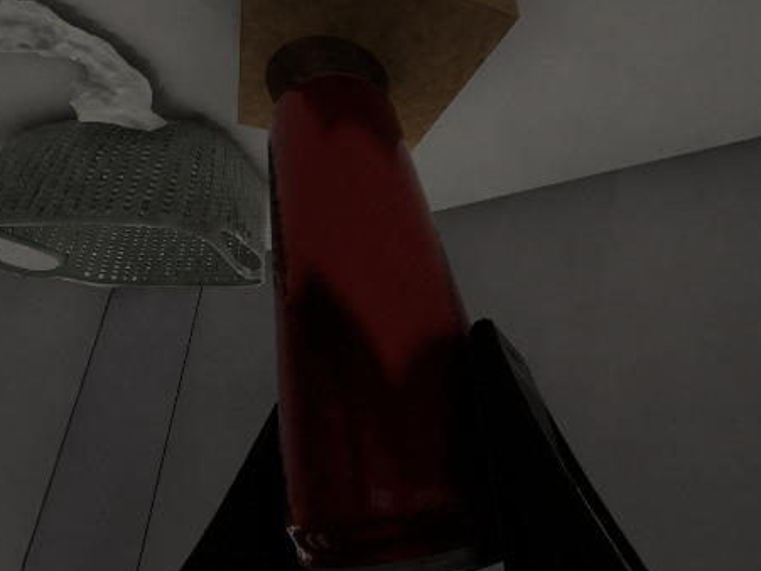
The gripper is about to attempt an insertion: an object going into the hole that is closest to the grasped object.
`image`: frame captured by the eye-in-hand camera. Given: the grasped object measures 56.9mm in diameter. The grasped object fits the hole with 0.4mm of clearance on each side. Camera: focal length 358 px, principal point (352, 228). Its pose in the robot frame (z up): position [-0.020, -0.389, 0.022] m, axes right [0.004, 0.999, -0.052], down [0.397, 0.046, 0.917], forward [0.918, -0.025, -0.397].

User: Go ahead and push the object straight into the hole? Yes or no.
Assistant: No. Swing the object's back end 11° left and 12° away from the camera, pivoting on its leading end. Shift the object 3.0 mm left. Then slide it straight in.
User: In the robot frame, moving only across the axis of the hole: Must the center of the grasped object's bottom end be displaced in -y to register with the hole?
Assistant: Yes
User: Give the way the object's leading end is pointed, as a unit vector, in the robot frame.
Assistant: [0.18, -0.21, -0.96]
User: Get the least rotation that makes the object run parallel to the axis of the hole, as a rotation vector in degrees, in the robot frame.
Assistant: [12, 11, 0]
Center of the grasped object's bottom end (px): (331, 121)
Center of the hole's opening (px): (327, 90)
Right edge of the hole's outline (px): (388, 98)
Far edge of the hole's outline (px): (324, 129)
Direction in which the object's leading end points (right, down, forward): [-0.16, -0.82, 0.55]
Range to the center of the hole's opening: 18.1 cm
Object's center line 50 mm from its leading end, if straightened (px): (321, 222)
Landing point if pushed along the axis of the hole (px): (334, 91)
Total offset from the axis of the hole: 3.0 mm
